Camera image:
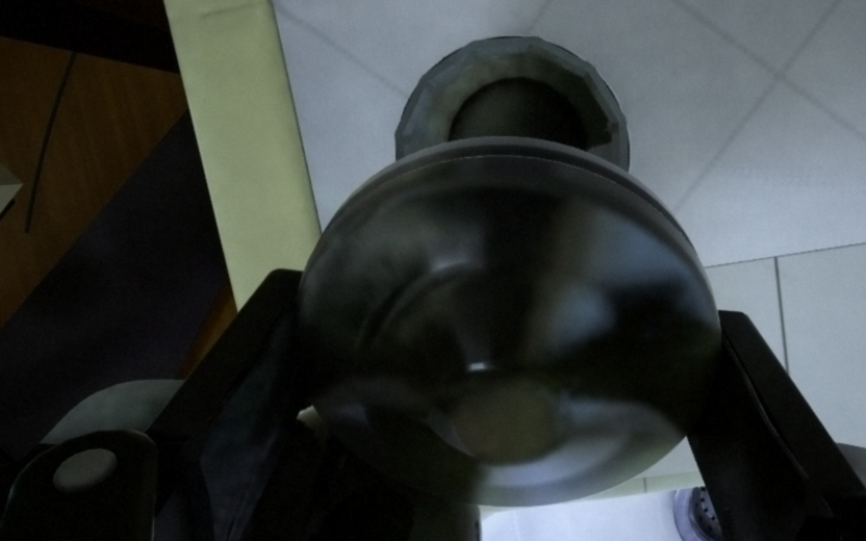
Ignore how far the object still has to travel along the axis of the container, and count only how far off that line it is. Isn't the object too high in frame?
No
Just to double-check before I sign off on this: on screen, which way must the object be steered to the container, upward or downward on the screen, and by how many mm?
Upward, 27.6 mm
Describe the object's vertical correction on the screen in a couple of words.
Move it up
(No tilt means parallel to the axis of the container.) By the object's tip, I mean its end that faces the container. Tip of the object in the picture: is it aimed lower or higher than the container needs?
higher
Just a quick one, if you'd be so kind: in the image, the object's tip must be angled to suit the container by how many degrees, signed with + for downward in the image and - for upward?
+20°
